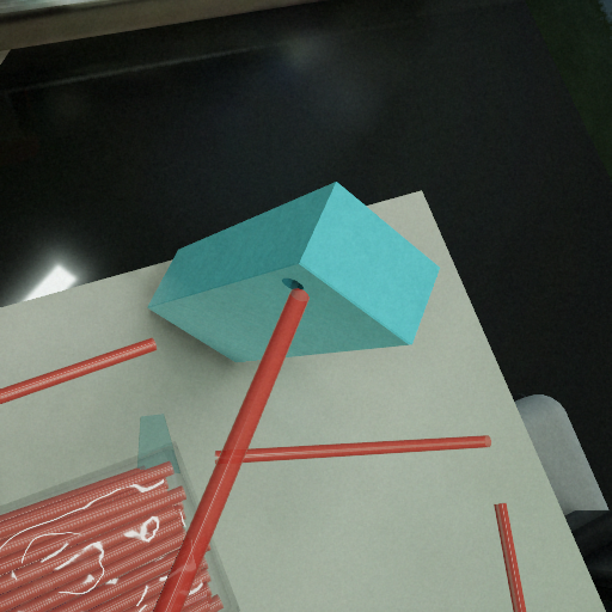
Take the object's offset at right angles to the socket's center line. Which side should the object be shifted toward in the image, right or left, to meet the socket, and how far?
Left, 3.0 mm
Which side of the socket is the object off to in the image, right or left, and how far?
Right, 3.0 mm
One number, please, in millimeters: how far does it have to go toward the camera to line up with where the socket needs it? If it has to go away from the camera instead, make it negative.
-9.4 mm
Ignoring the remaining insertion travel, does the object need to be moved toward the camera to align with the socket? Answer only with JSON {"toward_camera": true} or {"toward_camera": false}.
{"toward_camera": false}
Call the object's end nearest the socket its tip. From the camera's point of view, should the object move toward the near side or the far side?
Toward the far side.
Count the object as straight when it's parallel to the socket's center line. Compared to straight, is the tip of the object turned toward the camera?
No
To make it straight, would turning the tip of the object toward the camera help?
Yes
